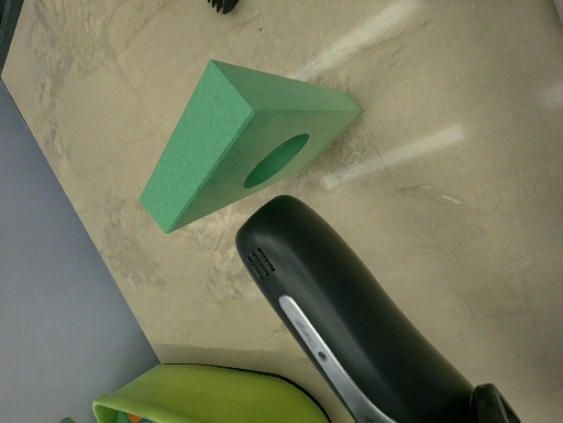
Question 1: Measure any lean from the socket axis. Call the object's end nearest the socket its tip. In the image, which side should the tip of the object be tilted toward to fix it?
Right

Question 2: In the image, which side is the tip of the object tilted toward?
Left

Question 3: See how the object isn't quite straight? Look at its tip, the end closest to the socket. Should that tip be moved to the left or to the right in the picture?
Right

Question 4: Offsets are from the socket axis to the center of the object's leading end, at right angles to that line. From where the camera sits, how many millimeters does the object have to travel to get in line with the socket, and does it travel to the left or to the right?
17.5 mm, to the right

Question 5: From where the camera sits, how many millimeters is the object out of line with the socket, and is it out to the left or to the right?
17.5 mm, to the left

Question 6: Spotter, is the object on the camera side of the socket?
Yes

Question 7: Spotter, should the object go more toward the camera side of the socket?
No

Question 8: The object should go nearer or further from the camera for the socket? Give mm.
Further, 10.3 mm.
